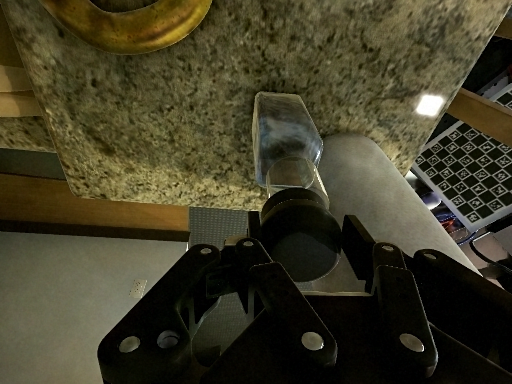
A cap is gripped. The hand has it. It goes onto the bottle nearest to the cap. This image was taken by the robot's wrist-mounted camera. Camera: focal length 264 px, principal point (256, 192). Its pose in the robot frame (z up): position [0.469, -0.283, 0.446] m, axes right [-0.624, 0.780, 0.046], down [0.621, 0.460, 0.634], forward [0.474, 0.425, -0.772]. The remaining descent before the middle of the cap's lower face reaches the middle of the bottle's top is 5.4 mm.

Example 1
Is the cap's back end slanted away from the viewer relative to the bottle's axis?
no
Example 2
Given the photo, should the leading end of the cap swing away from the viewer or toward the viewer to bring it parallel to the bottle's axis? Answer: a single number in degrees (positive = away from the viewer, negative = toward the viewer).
-10
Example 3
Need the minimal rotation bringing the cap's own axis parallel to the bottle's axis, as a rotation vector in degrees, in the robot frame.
[-8, 7, 0]
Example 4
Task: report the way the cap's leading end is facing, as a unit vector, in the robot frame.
[0.11, 0.14, -0.98]
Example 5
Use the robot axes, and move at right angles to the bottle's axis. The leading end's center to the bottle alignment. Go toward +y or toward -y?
+y
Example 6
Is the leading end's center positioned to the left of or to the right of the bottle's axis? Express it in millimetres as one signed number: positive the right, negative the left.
-5.4
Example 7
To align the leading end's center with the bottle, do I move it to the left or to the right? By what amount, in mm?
right, 5.4 mm
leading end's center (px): (293, 216)
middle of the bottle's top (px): (299, 210)
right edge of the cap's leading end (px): (326, 208)
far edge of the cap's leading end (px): (299, 241)
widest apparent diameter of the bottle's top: 59 px
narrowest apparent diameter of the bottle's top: 41 px
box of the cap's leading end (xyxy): [260, 187, 326, 242]
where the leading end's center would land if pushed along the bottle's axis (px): (292, 211)
